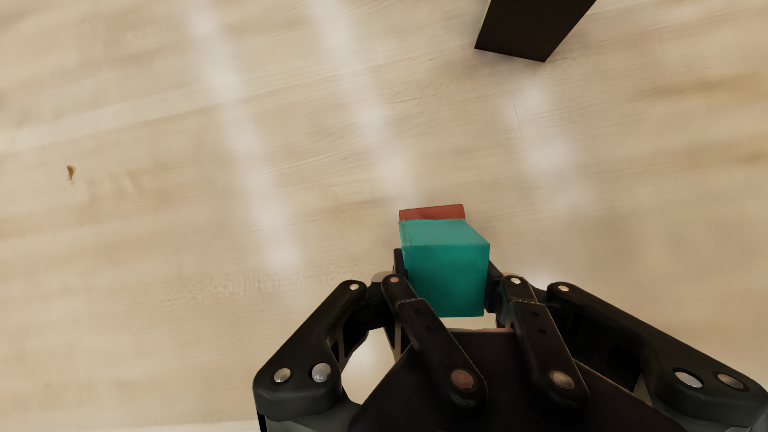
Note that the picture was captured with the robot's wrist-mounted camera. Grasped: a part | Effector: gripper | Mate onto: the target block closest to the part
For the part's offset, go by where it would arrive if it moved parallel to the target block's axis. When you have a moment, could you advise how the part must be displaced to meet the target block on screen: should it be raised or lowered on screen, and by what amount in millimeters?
Raised, 6.5 mm
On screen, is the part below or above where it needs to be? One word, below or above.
below
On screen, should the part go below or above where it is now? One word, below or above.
above
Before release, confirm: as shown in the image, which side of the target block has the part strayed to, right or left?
Left
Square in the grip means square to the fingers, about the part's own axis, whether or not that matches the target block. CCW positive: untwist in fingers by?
-2°
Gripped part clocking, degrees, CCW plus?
+2°
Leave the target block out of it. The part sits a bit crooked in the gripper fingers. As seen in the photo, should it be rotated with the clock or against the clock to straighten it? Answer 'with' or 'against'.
with
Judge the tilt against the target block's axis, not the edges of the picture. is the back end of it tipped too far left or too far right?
right
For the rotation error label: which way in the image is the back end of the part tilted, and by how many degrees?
Right, 6°
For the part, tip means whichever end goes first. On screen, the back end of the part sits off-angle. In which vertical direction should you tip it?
Up
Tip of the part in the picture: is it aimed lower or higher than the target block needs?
higher
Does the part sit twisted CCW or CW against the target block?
It sits twisted 5° CW.
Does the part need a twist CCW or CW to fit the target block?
It needs a 5° twist CCW.
